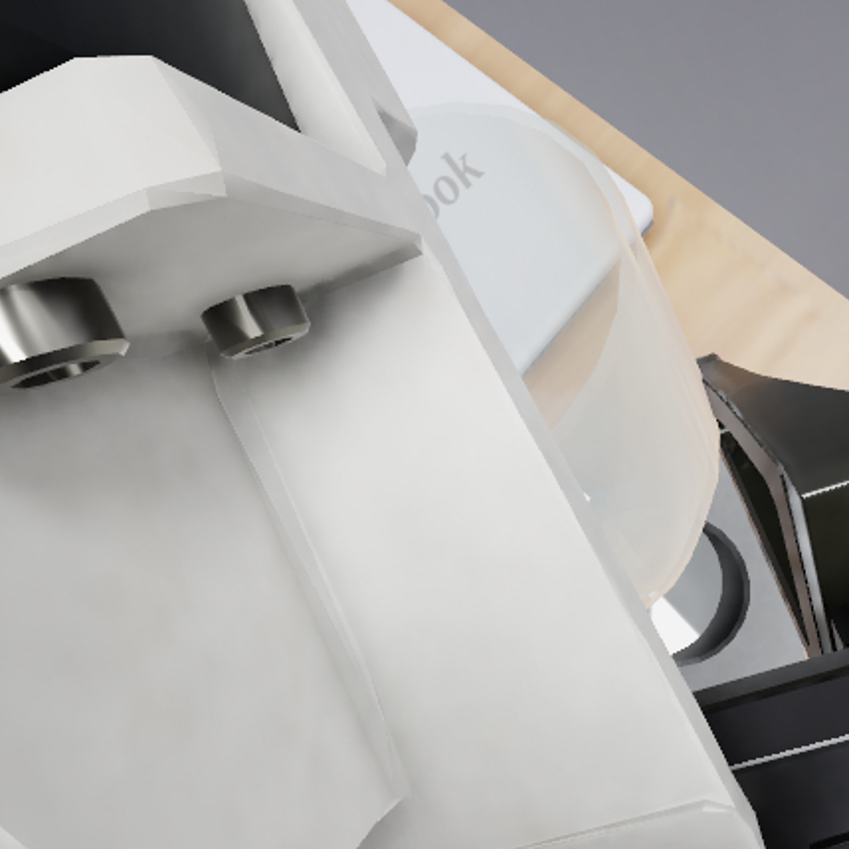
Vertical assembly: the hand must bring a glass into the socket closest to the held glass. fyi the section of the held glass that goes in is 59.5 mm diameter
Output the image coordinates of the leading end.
(644, 581)

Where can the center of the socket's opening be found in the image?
(672, 588)

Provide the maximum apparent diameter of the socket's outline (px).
156

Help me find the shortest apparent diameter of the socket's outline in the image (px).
152

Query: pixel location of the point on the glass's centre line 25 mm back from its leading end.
(633, 568)

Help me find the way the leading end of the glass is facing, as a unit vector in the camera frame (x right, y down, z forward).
[0.24, 0.30, 0.92]

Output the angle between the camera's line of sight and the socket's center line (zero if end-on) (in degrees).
1

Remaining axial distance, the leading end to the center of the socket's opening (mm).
Can't tell exactly from nearly end-on: probably 0 to 28 mm. A side view would help.

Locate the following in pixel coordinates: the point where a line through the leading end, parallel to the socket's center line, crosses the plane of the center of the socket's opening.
(646, 581)

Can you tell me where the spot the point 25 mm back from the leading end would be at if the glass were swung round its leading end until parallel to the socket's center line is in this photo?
(641, 578)

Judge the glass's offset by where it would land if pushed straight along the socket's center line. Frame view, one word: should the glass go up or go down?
down

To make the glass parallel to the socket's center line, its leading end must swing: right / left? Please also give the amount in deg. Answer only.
6° left

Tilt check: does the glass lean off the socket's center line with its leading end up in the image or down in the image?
Down

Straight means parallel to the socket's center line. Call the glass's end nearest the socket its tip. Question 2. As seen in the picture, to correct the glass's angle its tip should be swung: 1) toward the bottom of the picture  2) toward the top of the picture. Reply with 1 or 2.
2
